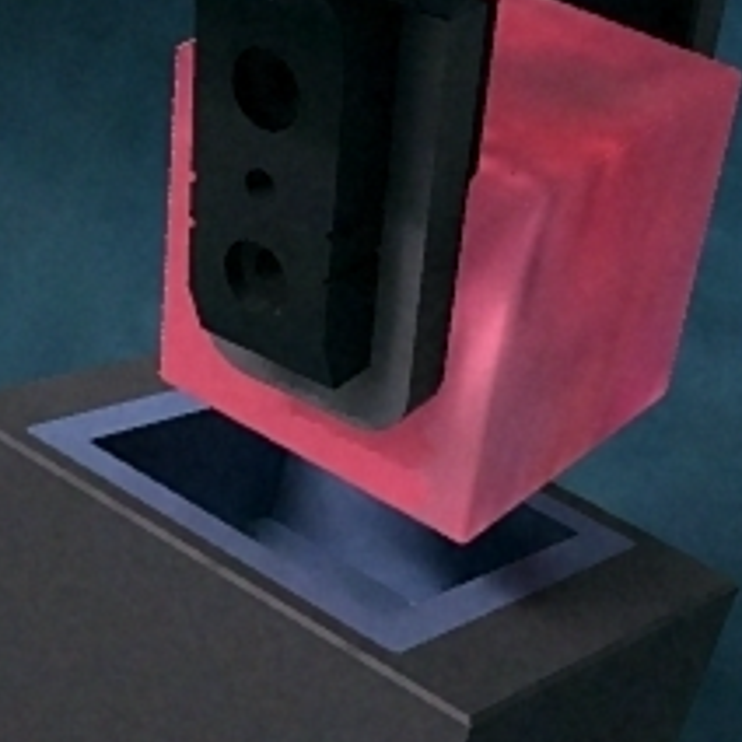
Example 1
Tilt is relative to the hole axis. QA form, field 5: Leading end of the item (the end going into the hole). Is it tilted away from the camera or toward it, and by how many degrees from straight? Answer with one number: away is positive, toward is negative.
12.7°
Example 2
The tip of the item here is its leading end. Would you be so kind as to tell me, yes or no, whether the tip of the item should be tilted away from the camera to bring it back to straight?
No
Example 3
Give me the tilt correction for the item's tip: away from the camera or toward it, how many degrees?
Toward the camera, 12.7°
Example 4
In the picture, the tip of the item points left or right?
right
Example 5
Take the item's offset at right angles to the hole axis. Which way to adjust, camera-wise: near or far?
Far.
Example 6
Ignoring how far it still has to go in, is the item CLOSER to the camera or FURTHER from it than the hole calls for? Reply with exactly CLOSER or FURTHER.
CLOSER
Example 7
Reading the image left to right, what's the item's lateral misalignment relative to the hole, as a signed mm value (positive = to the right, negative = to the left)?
+4 mm
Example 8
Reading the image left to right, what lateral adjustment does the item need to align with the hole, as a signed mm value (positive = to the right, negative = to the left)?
-4 mm
